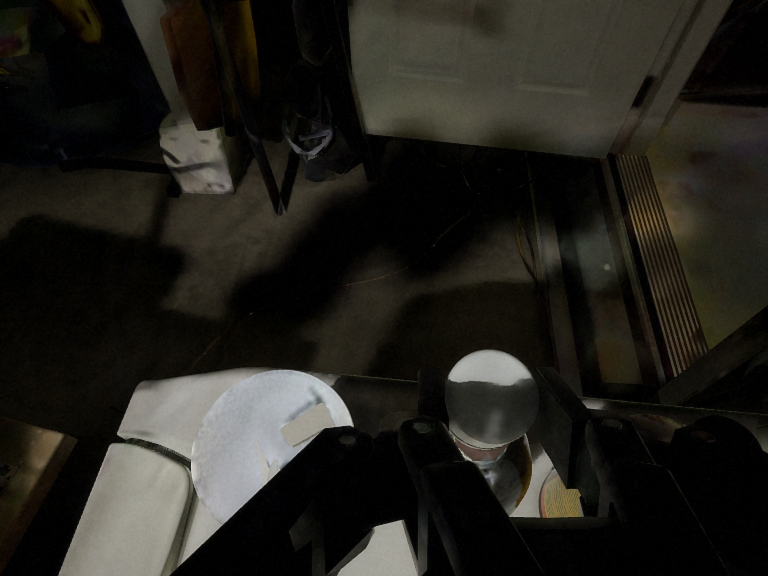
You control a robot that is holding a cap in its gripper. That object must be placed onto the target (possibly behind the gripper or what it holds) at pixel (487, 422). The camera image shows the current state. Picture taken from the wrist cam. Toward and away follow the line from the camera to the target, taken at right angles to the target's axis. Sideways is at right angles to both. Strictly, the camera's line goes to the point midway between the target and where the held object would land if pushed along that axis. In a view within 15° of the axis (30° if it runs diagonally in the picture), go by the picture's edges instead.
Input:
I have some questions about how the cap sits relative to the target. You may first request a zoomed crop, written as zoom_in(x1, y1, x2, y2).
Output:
zoom_in(370, 340, 540, 510)
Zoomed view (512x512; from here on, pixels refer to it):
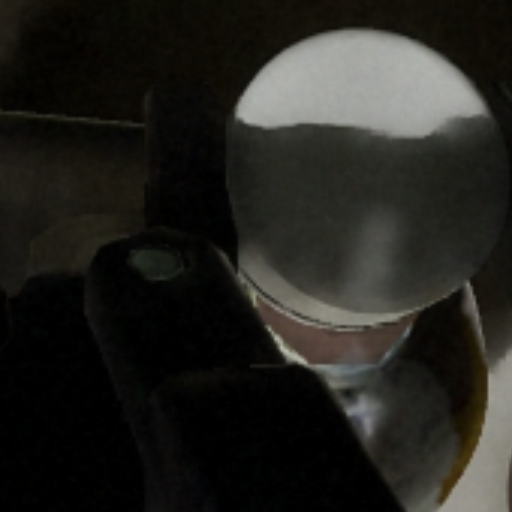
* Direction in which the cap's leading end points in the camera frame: [0.01, 0.35, 0.94]
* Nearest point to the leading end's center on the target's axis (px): (409, 148)
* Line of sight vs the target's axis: 20 degrees
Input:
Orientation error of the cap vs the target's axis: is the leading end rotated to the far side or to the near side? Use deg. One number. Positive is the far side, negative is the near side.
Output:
10
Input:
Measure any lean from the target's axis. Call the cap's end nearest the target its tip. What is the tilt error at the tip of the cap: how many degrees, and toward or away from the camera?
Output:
10° away from the camera
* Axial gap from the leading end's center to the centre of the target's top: 39 mm
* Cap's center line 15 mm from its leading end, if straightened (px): (361, 144)
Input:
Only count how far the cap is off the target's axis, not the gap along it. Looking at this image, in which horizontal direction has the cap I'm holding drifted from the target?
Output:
To the left.
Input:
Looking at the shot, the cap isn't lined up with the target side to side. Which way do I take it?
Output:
Right
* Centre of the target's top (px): (353, 248)
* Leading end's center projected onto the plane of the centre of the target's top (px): (294, 286)
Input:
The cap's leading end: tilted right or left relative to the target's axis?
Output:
Left
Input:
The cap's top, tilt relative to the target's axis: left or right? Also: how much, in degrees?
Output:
6 degrees right
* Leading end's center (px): (339, 191)
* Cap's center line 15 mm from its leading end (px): (363, 172)
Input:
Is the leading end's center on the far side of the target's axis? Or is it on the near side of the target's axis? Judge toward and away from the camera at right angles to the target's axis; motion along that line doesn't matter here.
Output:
Near side
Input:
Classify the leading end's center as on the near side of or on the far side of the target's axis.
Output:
Near side
